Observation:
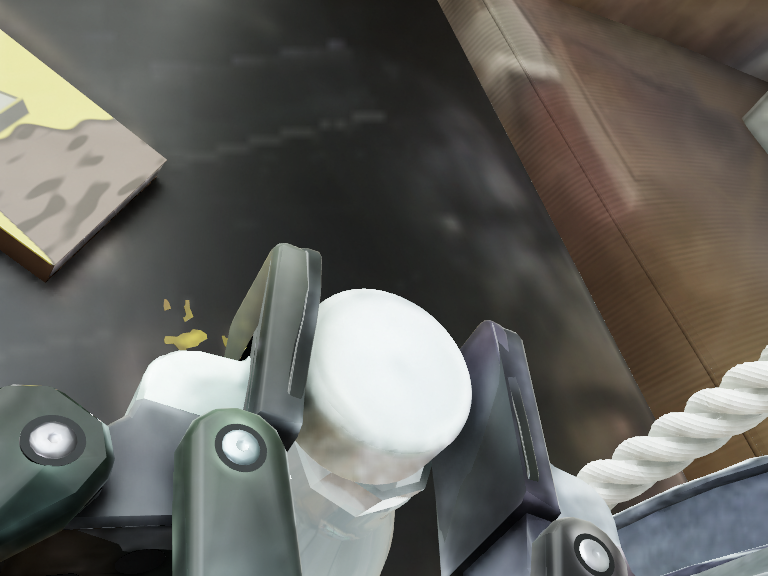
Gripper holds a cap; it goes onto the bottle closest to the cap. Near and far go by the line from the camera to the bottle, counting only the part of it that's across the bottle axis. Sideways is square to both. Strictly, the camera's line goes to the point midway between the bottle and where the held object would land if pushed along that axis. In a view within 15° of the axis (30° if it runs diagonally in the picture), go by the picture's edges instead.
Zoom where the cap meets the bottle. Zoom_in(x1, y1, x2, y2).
zoom_in(140, 206, 510, 576)
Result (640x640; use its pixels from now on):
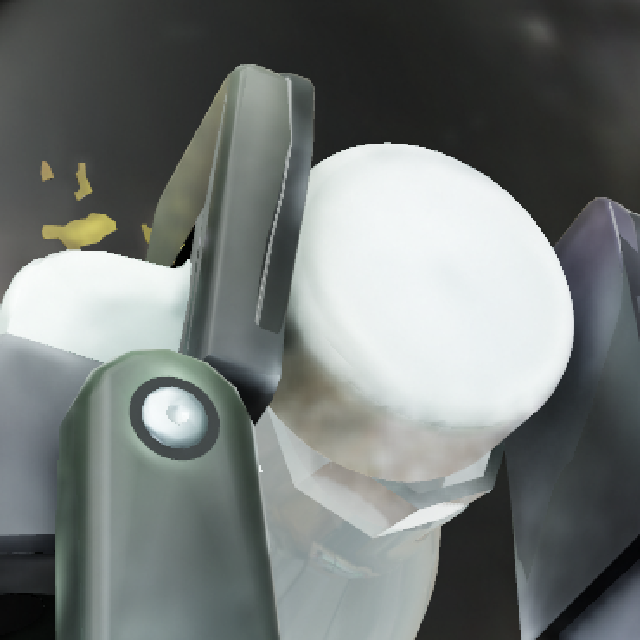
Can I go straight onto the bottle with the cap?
No. Tilt the cap's tail end 6 degrees toward the bottom of the picture and 5 degrees away from the viewer, pivoting on its leading end. Move the cap 6.0 mm toward the bottom of the picture and 2.9 mm away from the viewer. Then push it straight on.
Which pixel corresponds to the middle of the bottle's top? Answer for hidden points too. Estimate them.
(414, 388)
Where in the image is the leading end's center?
(381, 334)
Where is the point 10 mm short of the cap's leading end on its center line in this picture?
(427, 282)
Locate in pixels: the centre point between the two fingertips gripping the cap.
(414, 207)
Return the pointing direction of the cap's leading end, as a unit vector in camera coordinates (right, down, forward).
[-0.43, 0.57, 0.70]
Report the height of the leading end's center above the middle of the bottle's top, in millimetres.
3.8 mm
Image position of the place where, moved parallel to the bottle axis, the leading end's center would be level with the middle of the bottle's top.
(360, 351)
